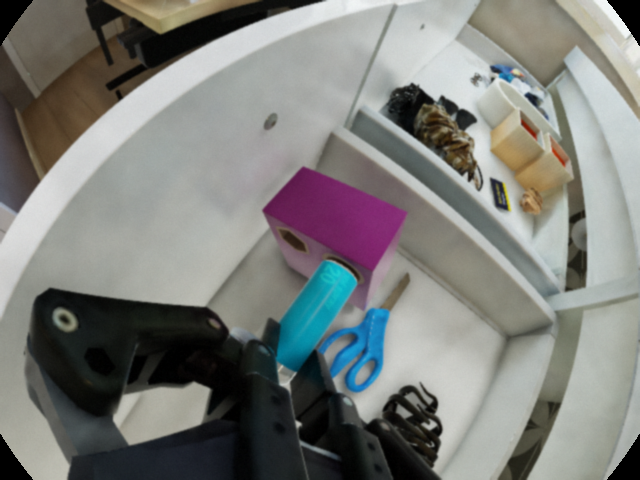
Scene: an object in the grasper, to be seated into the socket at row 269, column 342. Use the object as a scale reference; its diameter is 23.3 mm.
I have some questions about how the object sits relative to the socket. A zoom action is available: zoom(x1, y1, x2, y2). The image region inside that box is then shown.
zoom(200, 190, 400, 390)
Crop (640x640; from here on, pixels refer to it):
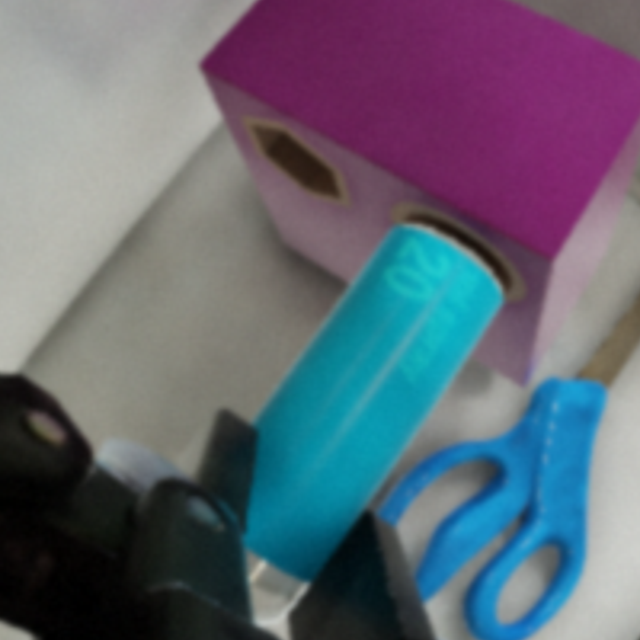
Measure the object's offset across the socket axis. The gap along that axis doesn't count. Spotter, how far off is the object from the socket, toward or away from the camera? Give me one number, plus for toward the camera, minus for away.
+15.7 mm
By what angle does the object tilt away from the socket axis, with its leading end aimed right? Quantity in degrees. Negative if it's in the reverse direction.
0
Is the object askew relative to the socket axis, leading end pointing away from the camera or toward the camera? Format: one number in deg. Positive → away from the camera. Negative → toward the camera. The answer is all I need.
-1
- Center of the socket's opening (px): [457, 254]
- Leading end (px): [451, 258]
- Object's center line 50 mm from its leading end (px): [284, 497]
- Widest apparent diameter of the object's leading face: 125 px
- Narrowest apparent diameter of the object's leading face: 38 px
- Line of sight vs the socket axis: 71 degrees
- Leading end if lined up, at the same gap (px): [439, 280]
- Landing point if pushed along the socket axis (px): [471, 229]
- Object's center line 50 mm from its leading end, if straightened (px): [283, 496]
